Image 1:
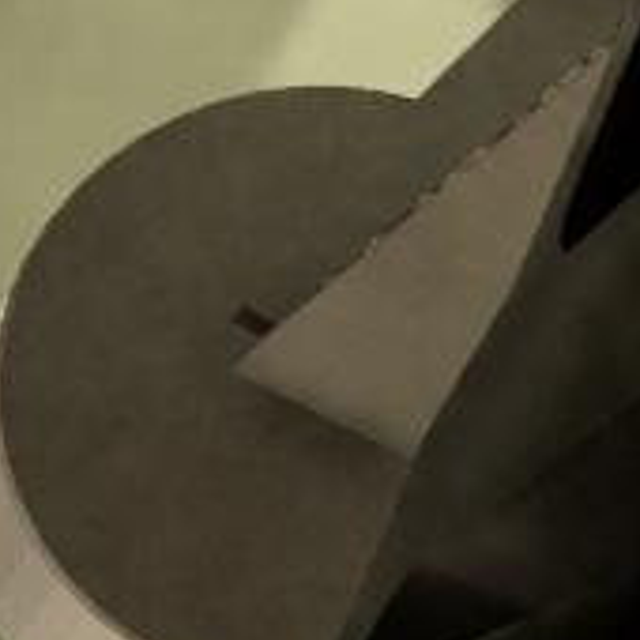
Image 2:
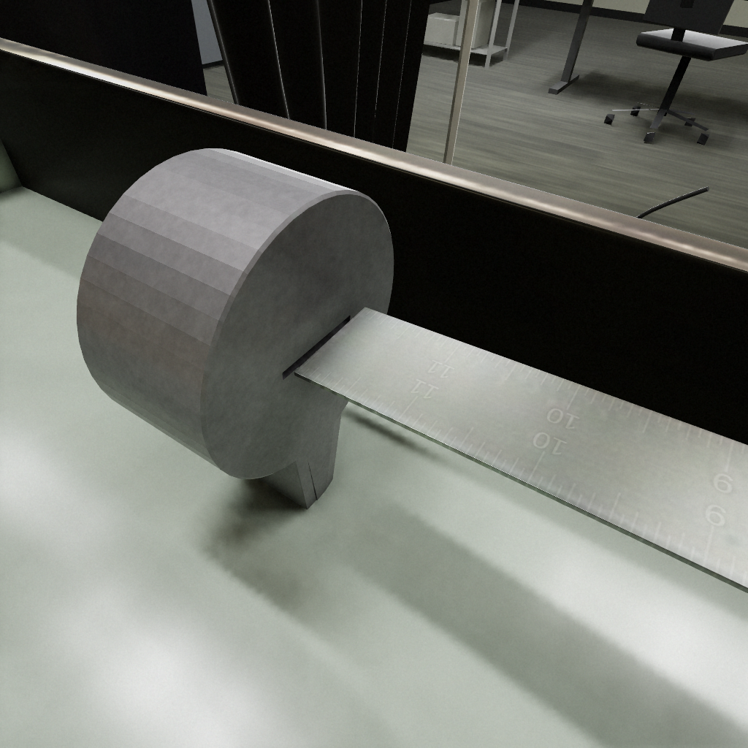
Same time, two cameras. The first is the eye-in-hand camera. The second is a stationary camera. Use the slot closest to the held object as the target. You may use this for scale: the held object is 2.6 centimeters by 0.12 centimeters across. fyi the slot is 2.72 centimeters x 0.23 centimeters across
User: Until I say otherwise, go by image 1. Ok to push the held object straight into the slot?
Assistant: No. Tilt the held object's rear end 7° up in the image, pivoting on its leading end. Twist it 6° clockwise, as seen from its rear end. Move the held object 7 mm up in the image. Then push it straight in.
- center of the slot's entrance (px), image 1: (339, 374)
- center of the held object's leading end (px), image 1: (336, 416)
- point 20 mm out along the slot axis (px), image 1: (382, 323)
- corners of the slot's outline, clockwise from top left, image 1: (243, 304), (445, 428), (434, 444), (231, 320)
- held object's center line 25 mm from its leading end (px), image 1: (389, 381)
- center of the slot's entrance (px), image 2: (318, 345)
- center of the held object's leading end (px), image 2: (331, 338)
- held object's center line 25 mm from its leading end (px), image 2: (426, 378)
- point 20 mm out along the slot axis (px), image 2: (389, 378)
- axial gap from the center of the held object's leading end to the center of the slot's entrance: 5 mm
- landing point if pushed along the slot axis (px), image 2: (312, 330)
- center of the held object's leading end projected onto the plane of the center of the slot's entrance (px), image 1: (325, 429)

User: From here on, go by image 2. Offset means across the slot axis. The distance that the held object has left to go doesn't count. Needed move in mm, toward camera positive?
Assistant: -6 mm

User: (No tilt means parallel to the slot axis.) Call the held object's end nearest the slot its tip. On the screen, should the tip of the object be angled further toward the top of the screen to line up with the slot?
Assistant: Yes

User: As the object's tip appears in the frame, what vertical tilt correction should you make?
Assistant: Tip tilted up
